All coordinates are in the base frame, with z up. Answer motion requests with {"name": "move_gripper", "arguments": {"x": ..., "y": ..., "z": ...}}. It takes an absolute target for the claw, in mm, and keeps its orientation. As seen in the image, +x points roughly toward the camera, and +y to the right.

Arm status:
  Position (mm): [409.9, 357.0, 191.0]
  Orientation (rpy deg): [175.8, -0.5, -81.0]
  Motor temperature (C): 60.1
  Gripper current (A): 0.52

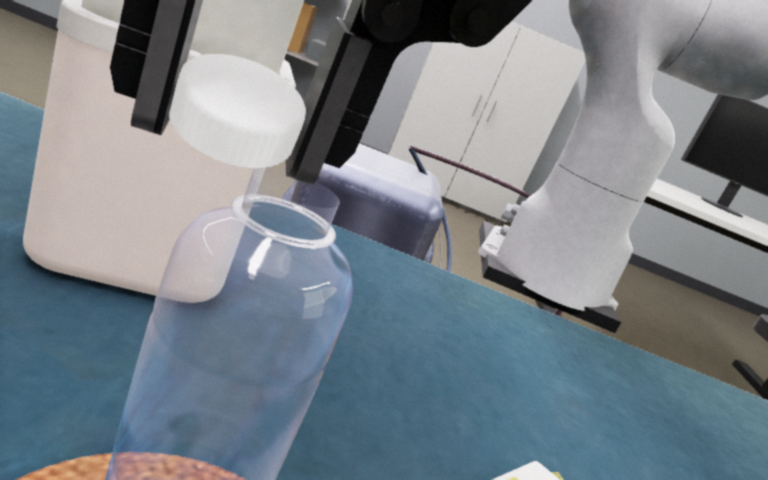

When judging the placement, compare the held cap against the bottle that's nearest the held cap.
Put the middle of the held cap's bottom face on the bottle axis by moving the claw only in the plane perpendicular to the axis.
{"name": "move_gripper", "arguments": {"x": 398.8, "y": 376.7, "z": 191.0}}
